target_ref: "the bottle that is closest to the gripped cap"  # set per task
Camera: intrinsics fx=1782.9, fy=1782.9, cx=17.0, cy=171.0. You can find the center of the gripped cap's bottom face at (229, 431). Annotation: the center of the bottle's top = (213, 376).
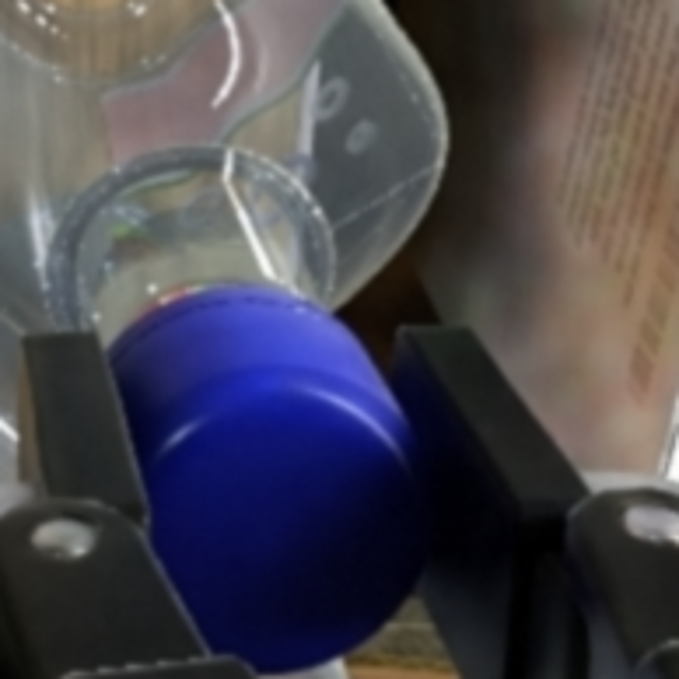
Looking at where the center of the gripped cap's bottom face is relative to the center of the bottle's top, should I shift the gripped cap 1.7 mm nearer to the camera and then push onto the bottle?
No. Tilt the gripped cap's tail end 3.7 deg to the left and 8.8 deg further from the camera, pivoting on its leading end. Then make that move, and push it straight on.
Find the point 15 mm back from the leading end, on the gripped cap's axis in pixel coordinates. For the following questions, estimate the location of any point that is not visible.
(258, 502)
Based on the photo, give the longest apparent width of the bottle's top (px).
252
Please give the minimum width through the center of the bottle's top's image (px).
209
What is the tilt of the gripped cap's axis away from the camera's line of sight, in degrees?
26.8
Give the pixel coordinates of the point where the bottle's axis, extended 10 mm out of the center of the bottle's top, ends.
(227, 433)
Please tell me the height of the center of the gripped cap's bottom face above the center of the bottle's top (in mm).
7.3
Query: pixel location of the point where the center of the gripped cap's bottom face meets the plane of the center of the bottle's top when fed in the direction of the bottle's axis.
(219, 390)
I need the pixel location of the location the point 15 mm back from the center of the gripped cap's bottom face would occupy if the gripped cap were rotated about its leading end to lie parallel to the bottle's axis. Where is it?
(253, 525)
